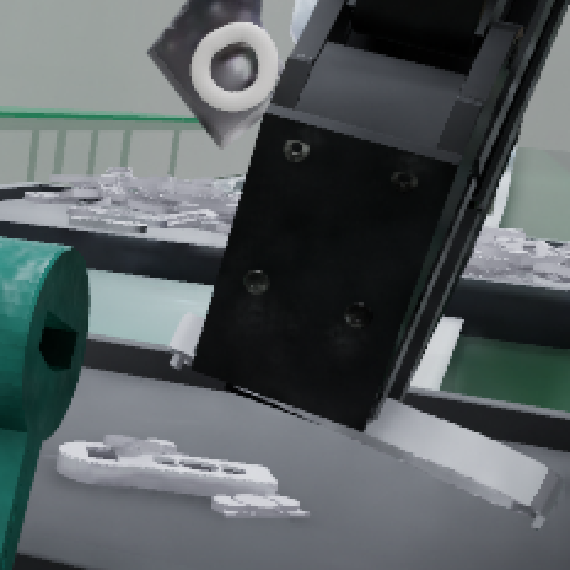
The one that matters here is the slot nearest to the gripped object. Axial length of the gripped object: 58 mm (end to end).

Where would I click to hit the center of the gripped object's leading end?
(182, 343)
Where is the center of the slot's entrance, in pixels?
(57, 345)
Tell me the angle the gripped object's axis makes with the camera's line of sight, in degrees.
77°
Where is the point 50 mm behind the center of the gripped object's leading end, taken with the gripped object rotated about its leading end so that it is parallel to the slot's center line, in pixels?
(527, 397)
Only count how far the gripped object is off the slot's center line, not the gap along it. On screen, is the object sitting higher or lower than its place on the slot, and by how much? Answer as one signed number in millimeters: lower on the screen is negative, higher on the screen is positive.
+3.7 mm
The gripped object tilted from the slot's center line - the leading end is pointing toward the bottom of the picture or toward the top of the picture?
Up
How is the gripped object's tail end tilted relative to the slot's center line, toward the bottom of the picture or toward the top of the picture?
Down
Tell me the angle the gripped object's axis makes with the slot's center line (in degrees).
15°
